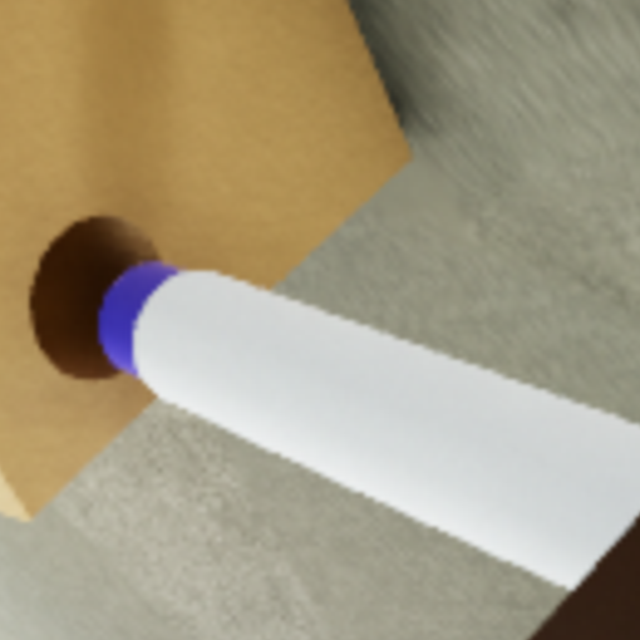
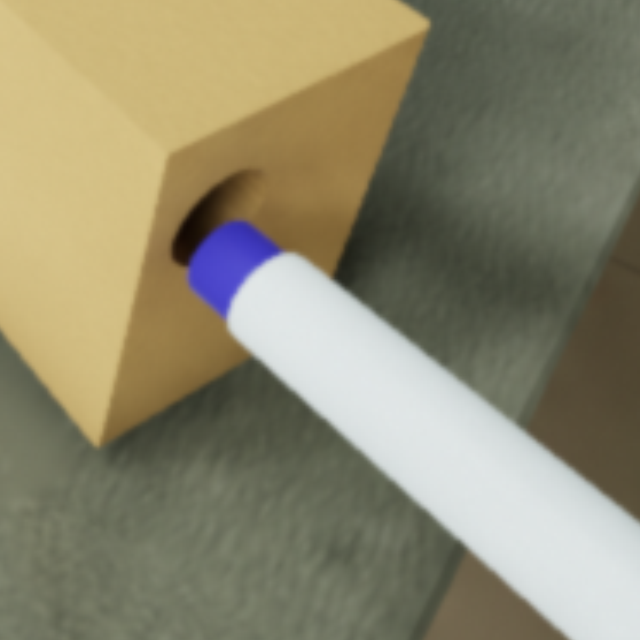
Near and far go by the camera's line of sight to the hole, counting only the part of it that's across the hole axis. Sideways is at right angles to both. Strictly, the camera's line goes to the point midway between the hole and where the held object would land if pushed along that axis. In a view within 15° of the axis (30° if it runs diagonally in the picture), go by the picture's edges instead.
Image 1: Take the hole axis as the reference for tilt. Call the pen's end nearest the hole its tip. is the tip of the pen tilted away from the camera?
yes
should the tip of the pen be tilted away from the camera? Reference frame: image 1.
no
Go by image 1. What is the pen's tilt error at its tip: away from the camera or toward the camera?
The tip is off by 4° away from the camera.
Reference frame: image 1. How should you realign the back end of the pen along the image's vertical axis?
Tilt it up
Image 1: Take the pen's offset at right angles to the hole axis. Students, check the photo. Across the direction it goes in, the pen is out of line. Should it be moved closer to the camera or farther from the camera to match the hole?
Closer
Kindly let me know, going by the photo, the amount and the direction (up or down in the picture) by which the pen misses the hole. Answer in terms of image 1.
Down, 0.9 mm
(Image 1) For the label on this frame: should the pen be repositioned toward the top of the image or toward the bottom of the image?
Top
